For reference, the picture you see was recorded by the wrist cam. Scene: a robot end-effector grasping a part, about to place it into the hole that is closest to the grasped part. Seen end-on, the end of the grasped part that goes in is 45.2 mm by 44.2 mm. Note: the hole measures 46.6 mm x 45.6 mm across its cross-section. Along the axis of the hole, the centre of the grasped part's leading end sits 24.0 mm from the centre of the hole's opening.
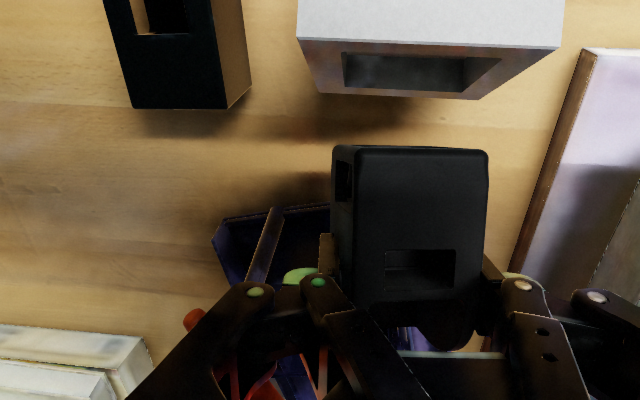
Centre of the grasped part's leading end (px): (402, 146)
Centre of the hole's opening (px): (410, 75)
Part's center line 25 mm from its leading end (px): (398, 213)
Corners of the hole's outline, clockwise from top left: (340, 51), (503, 58), (461, 92), (344, 87)
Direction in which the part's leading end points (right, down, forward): [0.02, -0.99, -0.16]
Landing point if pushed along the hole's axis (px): (407, 80)
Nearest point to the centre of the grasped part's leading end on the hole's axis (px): (404, 144)
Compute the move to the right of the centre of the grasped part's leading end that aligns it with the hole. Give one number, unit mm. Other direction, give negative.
0.8
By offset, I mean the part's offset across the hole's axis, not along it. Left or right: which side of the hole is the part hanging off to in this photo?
left
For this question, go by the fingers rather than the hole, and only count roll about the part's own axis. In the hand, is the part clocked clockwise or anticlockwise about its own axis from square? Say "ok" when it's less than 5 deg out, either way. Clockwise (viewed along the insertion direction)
Clockwise
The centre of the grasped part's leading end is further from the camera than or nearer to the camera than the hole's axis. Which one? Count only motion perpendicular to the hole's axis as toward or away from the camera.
Further
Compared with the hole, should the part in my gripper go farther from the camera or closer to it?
It should go closer to the camera.
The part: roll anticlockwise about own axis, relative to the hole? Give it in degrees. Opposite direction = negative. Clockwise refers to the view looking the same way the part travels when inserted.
-13
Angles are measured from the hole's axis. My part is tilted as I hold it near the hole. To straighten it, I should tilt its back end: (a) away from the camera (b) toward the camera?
b
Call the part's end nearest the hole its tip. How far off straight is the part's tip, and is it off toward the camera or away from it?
6°, toward the camera
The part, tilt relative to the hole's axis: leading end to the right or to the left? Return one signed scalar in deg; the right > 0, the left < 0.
-1
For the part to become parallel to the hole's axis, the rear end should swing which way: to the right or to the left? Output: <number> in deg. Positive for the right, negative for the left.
-1
